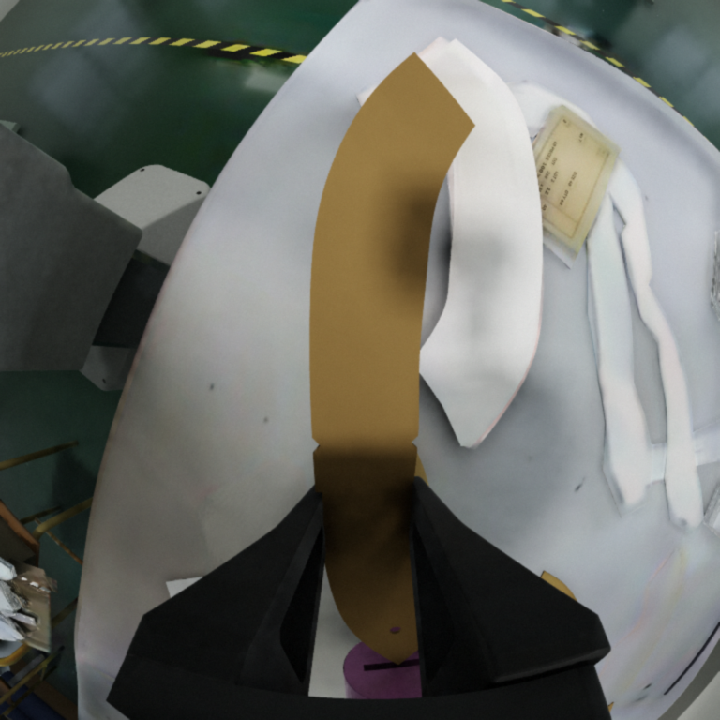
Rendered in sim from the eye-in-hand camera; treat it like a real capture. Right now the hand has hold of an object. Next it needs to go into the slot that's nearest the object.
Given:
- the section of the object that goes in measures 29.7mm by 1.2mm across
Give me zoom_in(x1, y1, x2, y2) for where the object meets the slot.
zoom_in(260, 480, 500, 720)
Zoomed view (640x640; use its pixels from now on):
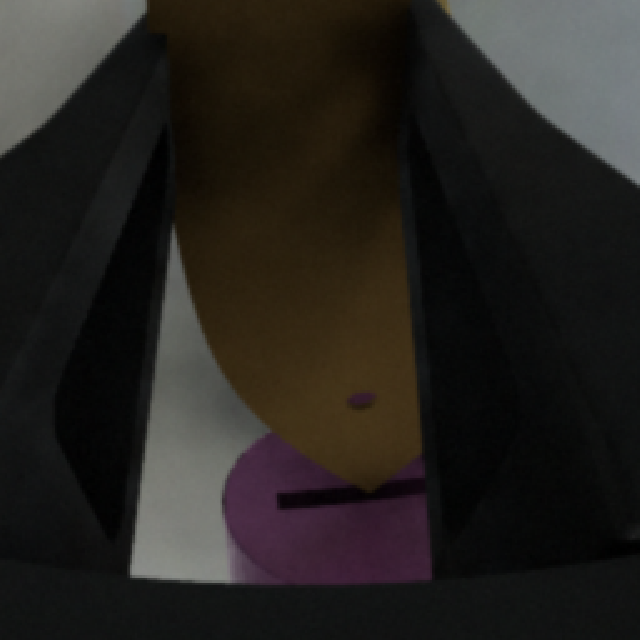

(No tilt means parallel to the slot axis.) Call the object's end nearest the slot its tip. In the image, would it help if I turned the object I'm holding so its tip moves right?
Yes

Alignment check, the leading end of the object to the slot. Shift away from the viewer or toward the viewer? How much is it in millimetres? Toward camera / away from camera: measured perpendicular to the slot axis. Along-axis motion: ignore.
2.8 mm away

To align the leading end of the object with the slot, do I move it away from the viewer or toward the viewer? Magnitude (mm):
2.8 mm away

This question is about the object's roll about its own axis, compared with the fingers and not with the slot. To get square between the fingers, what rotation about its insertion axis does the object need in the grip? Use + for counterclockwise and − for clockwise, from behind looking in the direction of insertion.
-7°

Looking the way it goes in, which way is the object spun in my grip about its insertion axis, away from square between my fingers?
Counterclockwise

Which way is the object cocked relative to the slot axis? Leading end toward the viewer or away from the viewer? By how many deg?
11° away

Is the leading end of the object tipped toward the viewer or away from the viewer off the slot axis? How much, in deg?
11° away
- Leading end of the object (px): (369, 490)
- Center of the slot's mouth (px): (371, 491)
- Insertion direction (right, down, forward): [0.03, 1.00, -0.02]
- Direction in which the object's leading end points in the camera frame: [0.00, 0.98, 0.18]
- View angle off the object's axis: 31°
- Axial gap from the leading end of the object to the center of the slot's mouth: 3.5 mm
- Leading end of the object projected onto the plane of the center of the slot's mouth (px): (368, 502)
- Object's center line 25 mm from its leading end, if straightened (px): (372, 393)
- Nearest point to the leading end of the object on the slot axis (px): (372, 480)
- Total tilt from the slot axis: 11°
